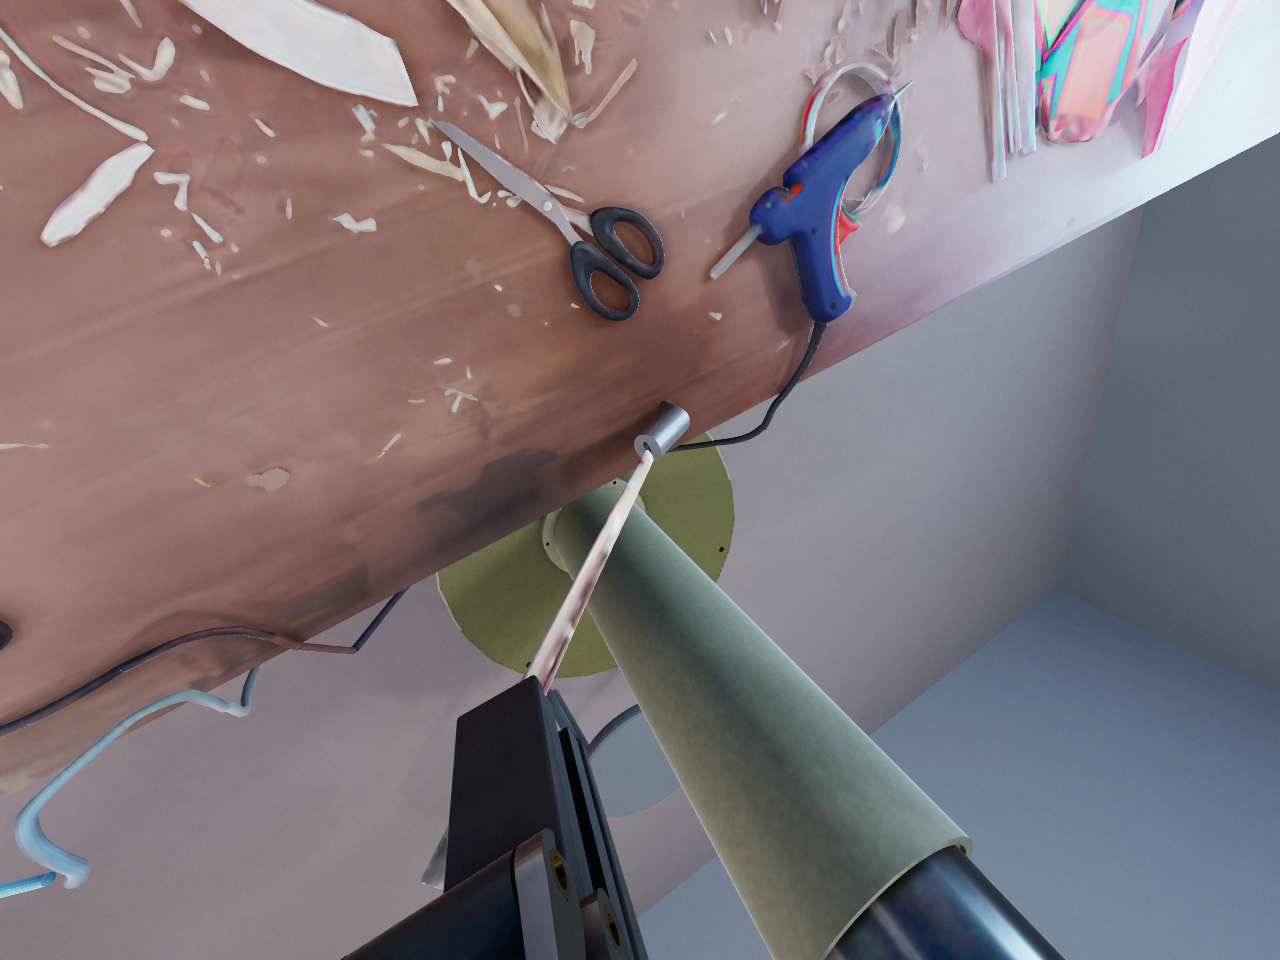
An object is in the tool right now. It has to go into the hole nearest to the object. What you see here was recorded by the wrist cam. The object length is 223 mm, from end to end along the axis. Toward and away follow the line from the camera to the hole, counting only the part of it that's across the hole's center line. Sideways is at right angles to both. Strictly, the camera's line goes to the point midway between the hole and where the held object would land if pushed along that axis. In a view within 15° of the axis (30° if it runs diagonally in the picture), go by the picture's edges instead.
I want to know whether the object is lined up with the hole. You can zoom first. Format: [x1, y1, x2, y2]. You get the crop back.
[580, 420, 680, 520]
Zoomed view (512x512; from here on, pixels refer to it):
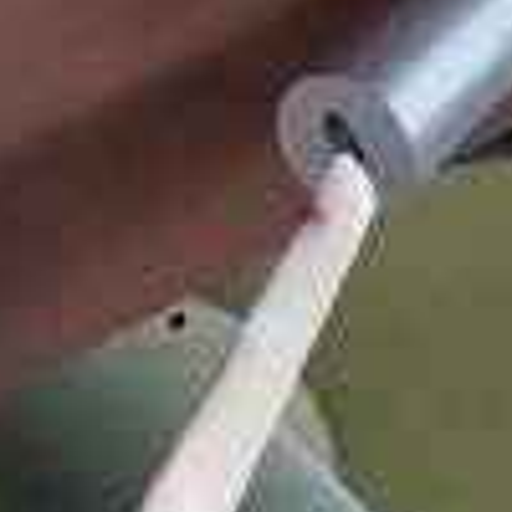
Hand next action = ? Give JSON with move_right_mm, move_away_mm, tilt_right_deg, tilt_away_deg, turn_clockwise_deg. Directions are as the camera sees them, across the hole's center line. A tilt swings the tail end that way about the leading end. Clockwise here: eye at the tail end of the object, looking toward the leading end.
{"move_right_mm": -4.1, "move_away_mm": 7.7, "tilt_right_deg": -9, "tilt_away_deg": 16, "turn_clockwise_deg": 0}
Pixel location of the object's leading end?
(356, 179)
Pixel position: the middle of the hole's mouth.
(344, 145)
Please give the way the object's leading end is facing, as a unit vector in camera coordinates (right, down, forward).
[0.23, -0.48, 0.85]
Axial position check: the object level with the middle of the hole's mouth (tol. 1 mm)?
No
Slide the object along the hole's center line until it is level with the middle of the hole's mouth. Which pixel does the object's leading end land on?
(398, 136)
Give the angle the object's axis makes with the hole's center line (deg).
18.1°
